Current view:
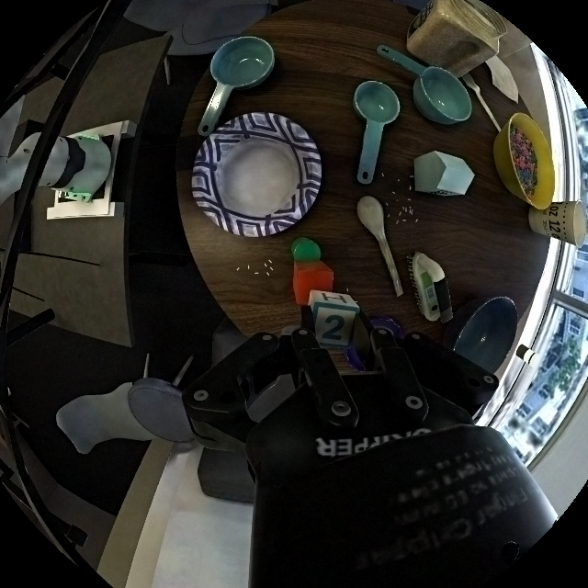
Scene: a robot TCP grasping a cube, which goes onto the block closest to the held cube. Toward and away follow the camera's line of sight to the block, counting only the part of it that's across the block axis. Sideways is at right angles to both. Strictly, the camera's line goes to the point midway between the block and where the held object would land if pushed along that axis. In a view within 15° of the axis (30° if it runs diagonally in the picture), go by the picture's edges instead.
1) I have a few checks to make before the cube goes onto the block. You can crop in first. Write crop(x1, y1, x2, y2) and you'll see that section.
crop(260, 230, 380, 350)
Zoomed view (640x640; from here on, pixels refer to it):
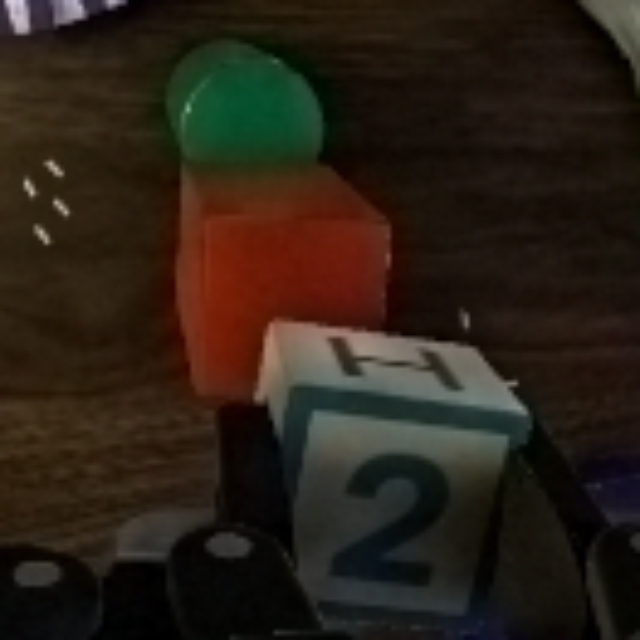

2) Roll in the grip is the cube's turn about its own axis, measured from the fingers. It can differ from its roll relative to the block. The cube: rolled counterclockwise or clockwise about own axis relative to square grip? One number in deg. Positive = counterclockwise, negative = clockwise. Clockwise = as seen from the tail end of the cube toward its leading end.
-6

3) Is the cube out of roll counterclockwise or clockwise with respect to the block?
Clockwise

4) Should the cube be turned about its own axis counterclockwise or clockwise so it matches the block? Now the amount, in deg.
Counterclockwise, 6°

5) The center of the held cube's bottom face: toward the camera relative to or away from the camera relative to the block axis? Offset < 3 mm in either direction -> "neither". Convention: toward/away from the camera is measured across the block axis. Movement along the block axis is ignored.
Away
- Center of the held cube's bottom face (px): (355, 432)
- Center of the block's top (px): (293, 310)
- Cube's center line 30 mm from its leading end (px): (390, 516)
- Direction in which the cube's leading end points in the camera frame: [-0.02, -0.28, 0.96]
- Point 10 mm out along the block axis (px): (302, 328)

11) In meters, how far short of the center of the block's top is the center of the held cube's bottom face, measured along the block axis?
Can't tell exactly at this size: probably 0.0070 to 0.0280 m. A closer look would settle it.
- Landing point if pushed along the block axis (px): (330, 384)
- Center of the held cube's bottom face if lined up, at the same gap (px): (315, 351)
